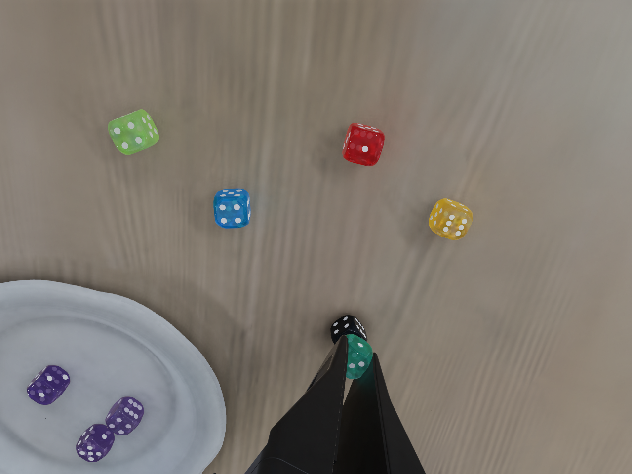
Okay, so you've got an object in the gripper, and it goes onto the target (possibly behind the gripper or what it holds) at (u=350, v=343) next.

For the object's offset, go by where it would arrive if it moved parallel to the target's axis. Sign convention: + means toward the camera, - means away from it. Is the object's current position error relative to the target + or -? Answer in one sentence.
The error is +.
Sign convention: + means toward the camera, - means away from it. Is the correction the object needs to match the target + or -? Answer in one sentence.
The correction is -.
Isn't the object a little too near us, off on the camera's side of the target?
Yes
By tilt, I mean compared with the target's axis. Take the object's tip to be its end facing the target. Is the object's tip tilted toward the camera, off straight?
No.
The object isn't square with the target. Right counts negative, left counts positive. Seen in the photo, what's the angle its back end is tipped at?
5°
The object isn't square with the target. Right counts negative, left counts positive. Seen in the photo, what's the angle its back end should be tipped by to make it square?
-5°
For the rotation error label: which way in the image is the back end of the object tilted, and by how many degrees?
Left, 5°
